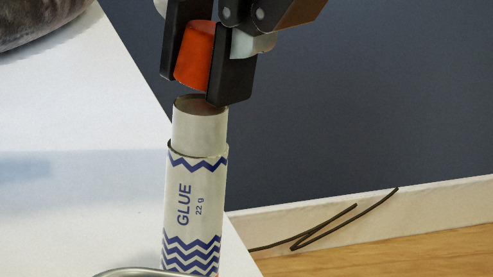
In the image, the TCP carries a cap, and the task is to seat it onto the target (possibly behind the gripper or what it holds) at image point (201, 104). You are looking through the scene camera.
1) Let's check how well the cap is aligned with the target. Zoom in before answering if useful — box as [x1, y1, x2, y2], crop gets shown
[160, 40, 280, 160]
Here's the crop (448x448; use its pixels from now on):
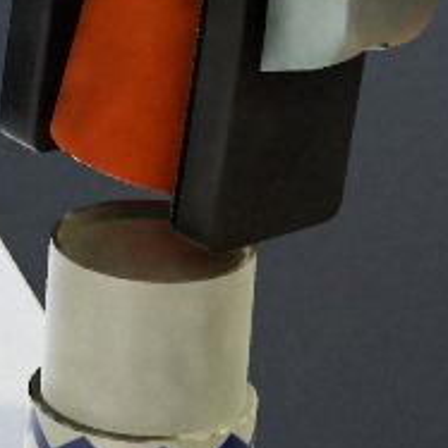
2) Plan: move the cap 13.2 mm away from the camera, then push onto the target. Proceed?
Not yet. That move goes the wrong way. Tilt the cap's tail end 10 degrees left and 7 degrees toward the camera, pivoting on its lower end. Move the cap 13.2 mm toward the camera. Then slide it straight on.
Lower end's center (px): x=163, y=159
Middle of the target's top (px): x=153, y=240
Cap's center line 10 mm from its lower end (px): x=184, y=78
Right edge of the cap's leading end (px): x=276, y=187
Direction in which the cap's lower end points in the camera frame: [-0.25, 0.92, 0.31]
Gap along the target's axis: 4.6 mm
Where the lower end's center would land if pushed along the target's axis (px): x=160, y=195
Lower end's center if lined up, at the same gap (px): x=156, y=203
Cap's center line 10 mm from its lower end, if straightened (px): x=168, y=79
